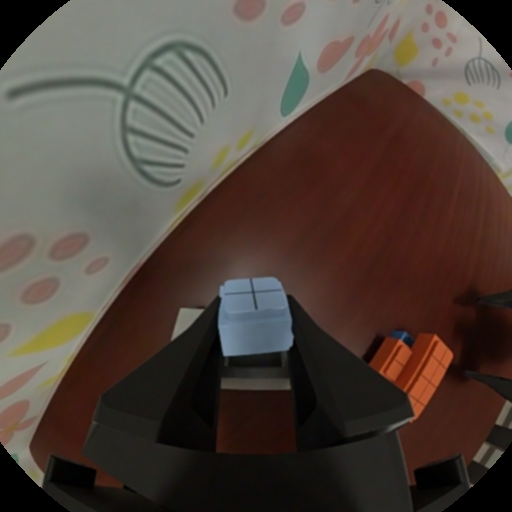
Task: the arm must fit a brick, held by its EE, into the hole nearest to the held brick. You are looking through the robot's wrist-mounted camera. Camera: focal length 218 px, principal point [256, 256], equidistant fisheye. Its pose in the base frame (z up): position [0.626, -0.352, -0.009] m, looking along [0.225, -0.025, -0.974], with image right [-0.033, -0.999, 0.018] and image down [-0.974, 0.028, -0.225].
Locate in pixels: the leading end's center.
[254, 331]
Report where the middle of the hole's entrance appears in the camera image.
[255, 341]
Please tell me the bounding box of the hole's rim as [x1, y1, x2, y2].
[224, 318, 284, 366]
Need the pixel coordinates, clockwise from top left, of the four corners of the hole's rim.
[229, 318], [281, 319], [284, 366], [224, 365]
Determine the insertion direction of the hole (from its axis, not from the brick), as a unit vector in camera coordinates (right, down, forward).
[0.01, 0.78, 0.62]
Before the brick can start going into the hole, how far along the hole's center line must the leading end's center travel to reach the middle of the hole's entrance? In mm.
17 mm
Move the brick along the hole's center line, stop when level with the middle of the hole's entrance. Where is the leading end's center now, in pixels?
[254, 345]
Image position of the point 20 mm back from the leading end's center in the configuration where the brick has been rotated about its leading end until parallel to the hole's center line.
[253, 307]
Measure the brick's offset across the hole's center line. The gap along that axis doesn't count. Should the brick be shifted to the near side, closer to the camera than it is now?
No
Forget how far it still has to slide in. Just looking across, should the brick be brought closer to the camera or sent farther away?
farther away
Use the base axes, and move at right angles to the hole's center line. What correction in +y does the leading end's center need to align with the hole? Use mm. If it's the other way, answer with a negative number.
0
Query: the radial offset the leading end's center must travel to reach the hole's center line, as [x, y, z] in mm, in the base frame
[2.2, -0.2, -1.8]
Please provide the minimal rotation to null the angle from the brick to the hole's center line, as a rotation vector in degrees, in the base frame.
[0, -15, 0]
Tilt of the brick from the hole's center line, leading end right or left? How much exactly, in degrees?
0 deg
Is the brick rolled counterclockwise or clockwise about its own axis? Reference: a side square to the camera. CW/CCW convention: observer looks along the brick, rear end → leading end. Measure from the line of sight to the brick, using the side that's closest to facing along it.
counterclockwise
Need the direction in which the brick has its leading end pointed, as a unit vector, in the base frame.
[-0.80, 0.00, -0.60]
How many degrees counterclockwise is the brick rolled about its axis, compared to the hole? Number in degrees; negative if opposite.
8
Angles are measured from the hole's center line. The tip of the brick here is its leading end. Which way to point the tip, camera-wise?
Away from the camera.
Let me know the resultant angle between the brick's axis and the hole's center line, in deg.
15 deg
